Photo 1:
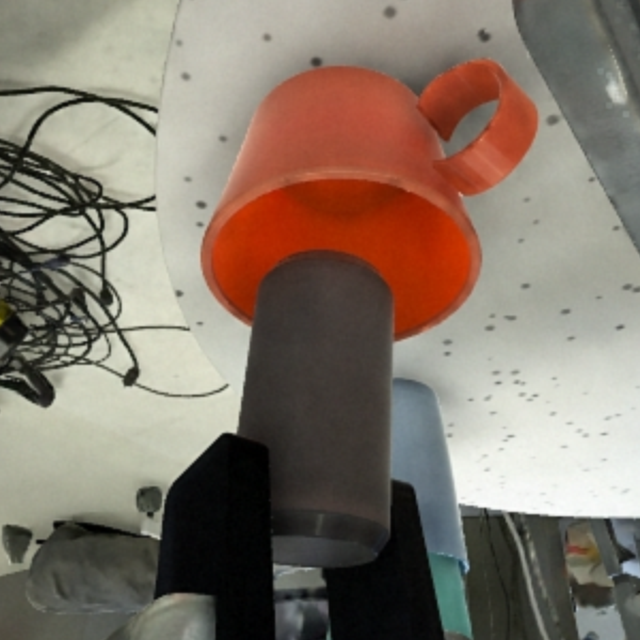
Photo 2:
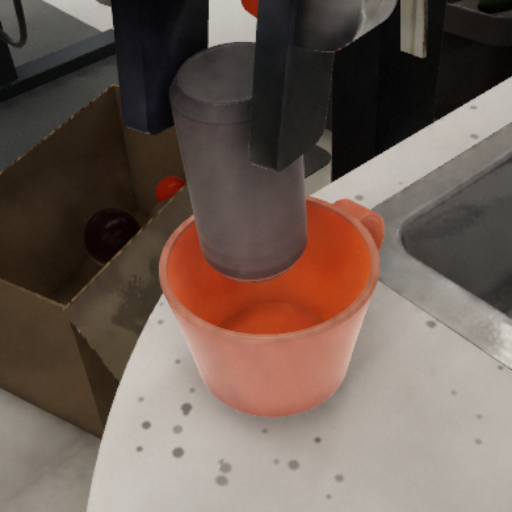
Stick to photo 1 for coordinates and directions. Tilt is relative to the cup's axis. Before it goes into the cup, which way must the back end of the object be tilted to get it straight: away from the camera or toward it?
The back end must be tilted 4° toward the camera.
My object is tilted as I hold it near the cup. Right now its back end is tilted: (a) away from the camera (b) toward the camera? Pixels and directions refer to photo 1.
a
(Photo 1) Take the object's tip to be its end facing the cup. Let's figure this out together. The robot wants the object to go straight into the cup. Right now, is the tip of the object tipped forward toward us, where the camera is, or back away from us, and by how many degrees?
Forward toward us, 4 degrees.
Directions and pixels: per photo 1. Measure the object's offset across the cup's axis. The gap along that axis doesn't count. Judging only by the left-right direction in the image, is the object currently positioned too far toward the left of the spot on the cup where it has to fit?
Yes
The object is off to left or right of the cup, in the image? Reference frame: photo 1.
Left
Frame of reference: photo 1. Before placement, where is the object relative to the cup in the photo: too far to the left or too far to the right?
It's too far to the left.
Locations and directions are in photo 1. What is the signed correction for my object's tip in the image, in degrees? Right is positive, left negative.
-3°
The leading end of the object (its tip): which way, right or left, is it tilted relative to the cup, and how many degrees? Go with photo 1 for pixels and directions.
Right, 3°
